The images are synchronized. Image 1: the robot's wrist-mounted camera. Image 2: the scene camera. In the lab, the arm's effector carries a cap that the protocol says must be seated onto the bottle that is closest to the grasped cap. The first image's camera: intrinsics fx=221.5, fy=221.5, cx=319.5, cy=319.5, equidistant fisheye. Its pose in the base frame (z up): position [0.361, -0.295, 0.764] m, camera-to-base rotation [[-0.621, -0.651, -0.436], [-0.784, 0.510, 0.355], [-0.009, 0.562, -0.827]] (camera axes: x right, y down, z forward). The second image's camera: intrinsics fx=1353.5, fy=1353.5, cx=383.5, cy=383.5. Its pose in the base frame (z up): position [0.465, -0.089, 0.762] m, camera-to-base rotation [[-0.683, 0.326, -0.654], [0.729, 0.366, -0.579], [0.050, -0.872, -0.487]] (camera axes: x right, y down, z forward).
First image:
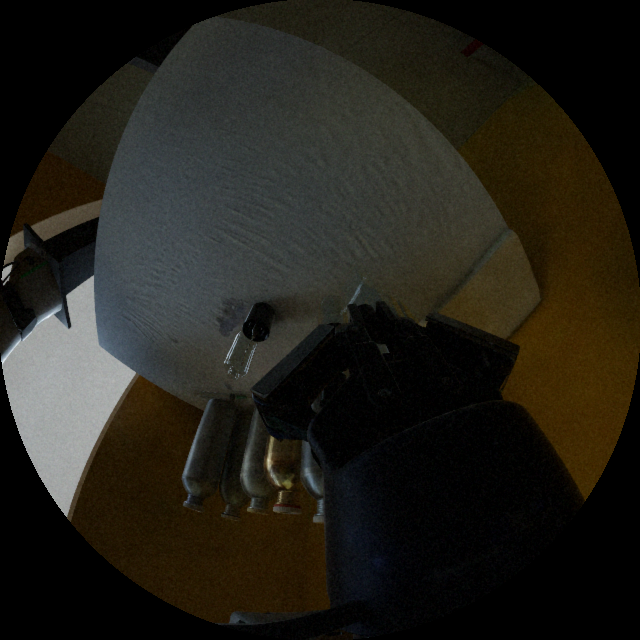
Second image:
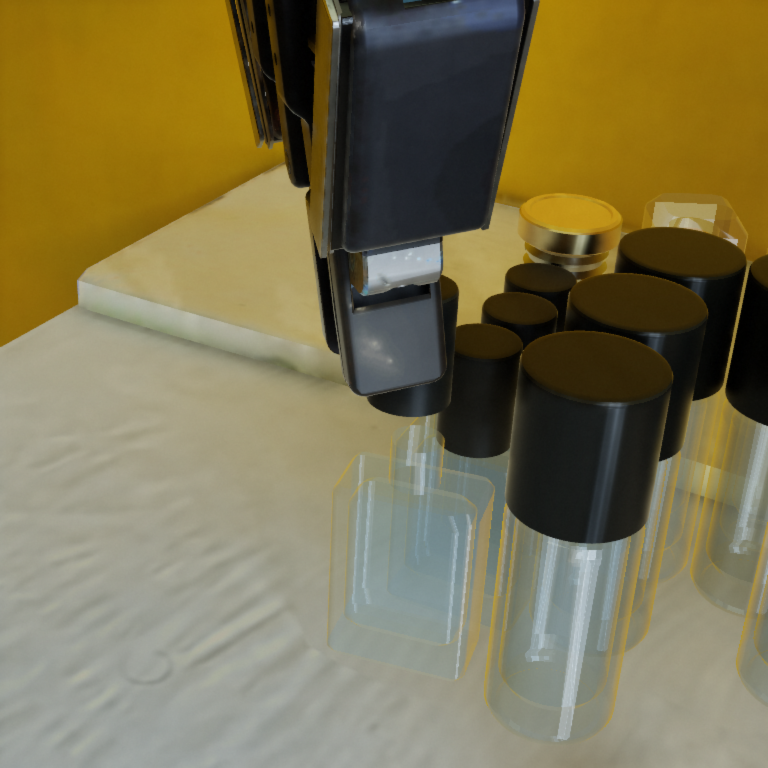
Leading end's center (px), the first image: (363, 314)
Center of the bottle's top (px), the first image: (362, 309)
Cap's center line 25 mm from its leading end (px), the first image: (369, 332)
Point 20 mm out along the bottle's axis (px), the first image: (366, 322)
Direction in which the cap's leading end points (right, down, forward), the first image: [-0.03, -0.56, 0.83]
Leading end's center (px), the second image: (408, 396)
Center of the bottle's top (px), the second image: (417, 438)
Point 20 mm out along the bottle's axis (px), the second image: (423, 363)
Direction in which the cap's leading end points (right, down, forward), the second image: [-0.05, 0.89, 0.45]
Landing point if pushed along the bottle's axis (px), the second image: (405, 442)
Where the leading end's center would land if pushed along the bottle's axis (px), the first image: (361, 306)

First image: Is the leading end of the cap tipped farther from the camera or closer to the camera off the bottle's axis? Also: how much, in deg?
Closer, 1 degree

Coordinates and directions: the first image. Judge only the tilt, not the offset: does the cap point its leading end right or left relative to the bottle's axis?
Left

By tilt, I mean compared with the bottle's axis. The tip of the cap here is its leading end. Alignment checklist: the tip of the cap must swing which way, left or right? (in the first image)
right

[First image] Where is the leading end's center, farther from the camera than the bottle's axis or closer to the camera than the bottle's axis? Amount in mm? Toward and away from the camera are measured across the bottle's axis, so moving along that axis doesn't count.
Closer, 3 mm

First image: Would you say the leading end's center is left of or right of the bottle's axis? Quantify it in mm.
0 mm

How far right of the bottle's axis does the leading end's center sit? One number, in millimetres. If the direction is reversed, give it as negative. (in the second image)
-3

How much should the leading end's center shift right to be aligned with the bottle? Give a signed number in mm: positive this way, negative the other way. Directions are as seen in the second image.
3
